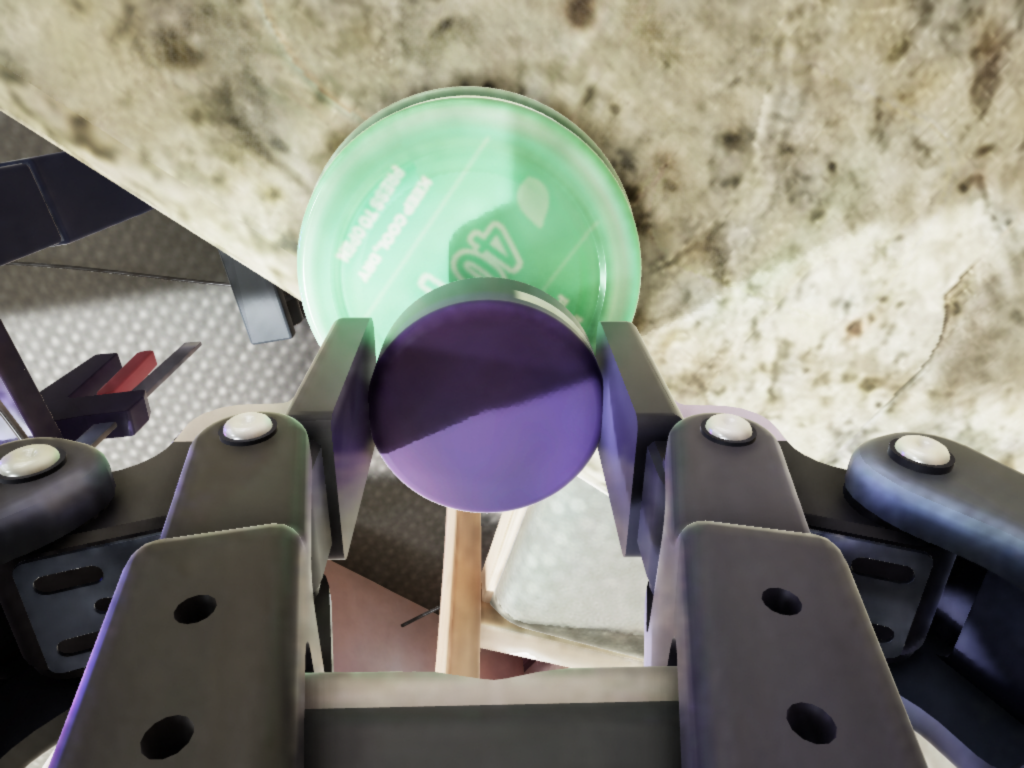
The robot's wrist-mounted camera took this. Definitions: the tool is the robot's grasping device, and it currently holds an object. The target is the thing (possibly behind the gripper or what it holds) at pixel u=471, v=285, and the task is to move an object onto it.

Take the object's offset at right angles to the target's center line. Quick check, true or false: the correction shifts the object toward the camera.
True
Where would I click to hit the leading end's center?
(487, 381)
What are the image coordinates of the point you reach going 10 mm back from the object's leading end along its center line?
(487, 406)
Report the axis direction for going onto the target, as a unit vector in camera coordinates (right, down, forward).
[-0.04, -0.43, 0.90]
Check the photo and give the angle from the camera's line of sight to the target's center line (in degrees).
17°
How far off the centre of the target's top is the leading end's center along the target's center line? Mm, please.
19.0 mm
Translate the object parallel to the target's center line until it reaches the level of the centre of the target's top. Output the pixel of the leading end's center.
(486, 343)
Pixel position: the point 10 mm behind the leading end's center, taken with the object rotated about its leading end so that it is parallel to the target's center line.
(487, 406)
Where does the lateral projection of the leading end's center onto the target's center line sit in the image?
(469, 316)
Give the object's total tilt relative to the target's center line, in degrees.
0°
